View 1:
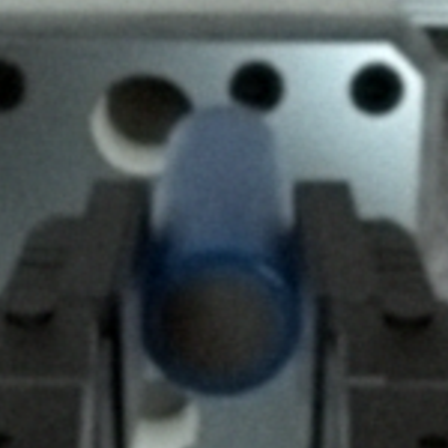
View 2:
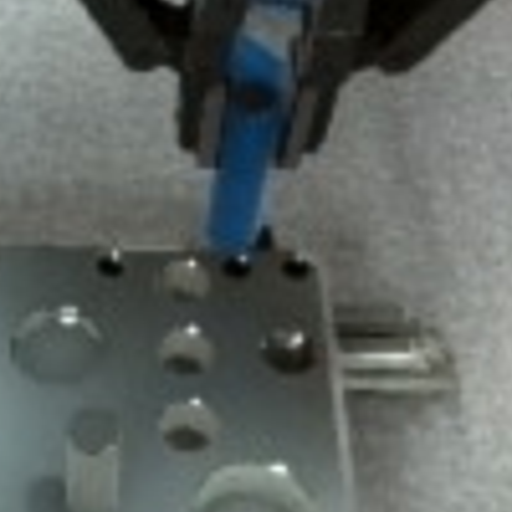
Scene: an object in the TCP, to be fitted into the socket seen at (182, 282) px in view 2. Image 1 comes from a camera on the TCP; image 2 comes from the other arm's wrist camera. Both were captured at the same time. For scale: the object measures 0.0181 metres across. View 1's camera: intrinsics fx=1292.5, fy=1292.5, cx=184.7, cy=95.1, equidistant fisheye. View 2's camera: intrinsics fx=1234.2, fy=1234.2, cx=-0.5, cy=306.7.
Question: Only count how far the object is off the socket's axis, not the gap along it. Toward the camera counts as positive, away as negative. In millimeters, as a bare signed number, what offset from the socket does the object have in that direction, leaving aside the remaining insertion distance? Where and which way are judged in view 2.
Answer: -5

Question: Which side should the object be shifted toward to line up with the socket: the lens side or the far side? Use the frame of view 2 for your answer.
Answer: the lens side

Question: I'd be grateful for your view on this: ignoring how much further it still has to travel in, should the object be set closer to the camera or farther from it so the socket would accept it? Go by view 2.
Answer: closer

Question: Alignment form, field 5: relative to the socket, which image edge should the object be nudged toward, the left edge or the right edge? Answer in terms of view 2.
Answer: Left edge
